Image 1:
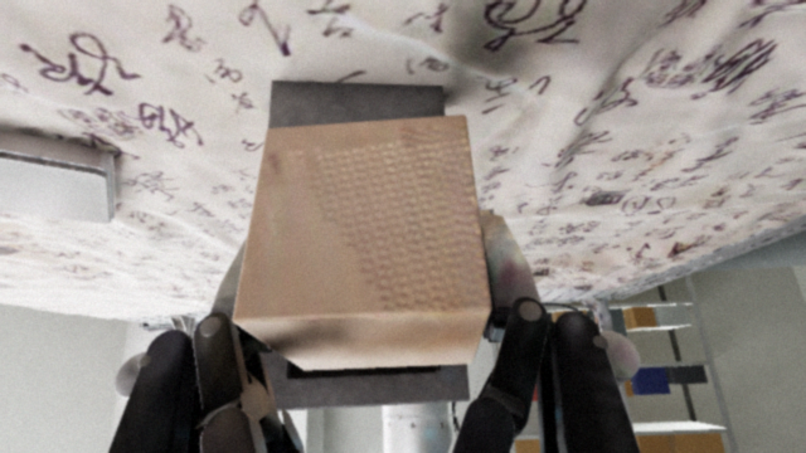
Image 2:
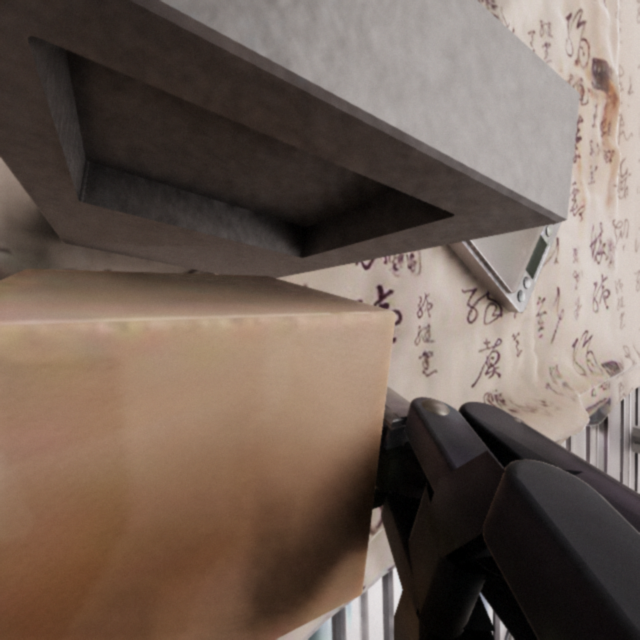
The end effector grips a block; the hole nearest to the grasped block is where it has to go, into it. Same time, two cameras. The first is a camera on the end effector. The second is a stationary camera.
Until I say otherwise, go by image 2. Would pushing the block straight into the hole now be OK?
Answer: Not yet. Tilt the block's back end 7 deg to the left and 12 deg nearer to the camera, pivoting on its leading end. Shift the block 8 mm to the right. Then push it straight in.
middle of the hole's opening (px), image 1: [364, 299]
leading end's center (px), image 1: [386, 287]
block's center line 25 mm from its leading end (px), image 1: [378, 260]
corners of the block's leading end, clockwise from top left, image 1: [316, 224], [458, 216], [473, 364], [303, 371]
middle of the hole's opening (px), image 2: [240, 207]
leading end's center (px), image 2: [184, 286]
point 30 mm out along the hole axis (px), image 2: [219, 349]
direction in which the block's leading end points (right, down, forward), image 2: [0.08, -0.98, -0.20]
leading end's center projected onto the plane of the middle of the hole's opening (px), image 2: [198, 196]
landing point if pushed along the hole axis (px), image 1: [384, 295]
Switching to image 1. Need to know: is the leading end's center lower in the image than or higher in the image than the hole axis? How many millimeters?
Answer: 2 mm higher
